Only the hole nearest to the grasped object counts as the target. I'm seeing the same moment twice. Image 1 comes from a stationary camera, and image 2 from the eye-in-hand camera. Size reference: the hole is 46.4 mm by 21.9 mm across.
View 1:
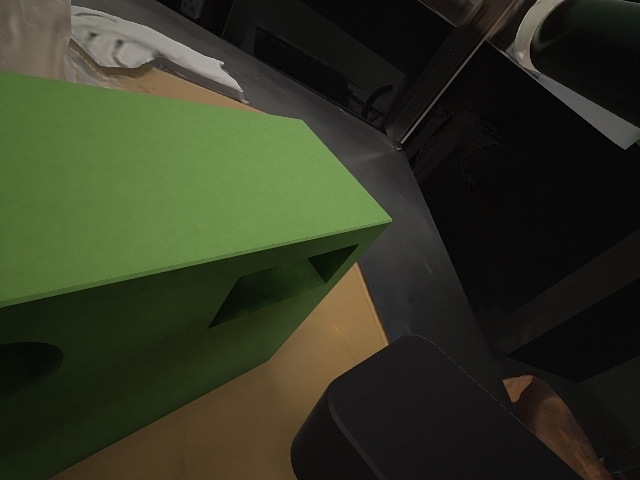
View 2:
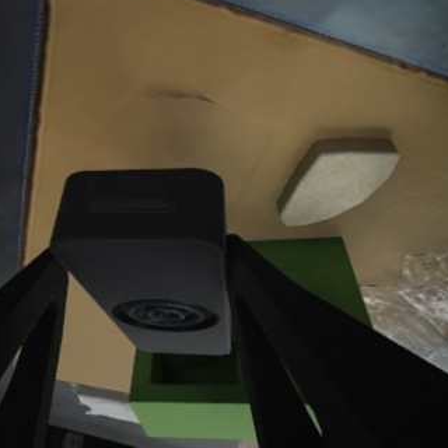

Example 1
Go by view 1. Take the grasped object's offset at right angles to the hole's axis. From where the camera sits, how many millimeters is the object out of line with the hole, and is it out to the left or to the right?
0.9 mm, to the left

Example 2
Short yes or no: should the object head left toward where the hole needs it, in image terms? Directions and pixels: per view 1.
No

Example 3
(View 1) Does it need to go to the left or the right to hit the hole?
right

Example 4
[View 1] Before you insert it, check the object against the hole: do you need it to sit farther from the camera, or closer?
Closer

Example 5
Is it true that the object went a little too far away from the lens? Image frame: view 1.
Yes

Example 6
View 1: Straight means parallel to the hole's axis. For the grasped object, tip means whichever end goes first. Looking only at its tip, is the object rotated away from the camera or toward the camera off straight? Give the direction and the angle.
Away from the camera, 11.4°

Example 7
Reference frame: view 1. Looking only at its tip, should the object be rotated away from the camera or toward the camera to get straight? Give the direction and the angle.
Toward the camera, 11.4°

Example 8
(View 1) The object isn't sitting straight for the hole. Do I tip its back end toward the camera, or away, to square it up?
Away

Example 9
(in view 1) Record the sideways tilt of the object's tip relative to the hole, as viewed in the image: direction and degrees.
Left, 7.9°
